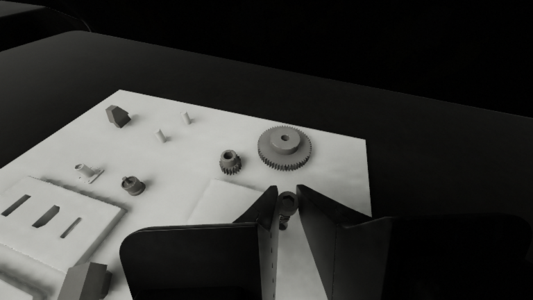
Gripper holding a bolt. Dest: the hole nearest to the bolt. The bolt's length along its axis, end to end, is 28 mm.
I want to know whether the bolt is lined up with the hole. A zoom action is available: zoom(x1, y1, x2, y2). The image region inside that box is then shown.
zoom(230, 170, 330, 270)
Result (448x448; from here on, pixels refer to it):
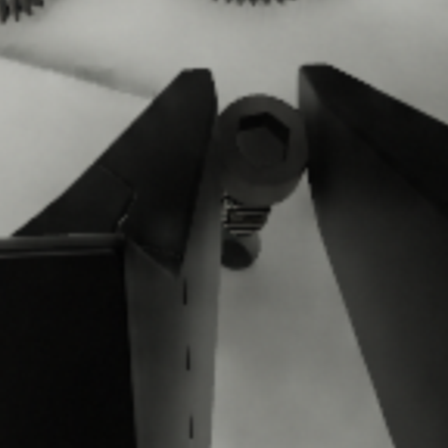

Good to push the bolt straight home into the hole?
Not yet. Move the bolt 0.002 m further from the camera. Then guide it straight in.

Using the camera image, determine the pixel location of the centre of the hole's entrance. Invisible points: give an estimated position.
(235, 242)

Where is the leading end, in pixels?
(242, 209)

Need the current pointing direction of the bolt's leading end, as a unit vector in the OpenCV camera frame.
[-0.01, 0.63, 0.78]

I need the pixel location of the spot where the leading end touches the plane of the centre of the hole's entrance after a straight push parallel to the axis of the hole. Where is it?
(232, 250)
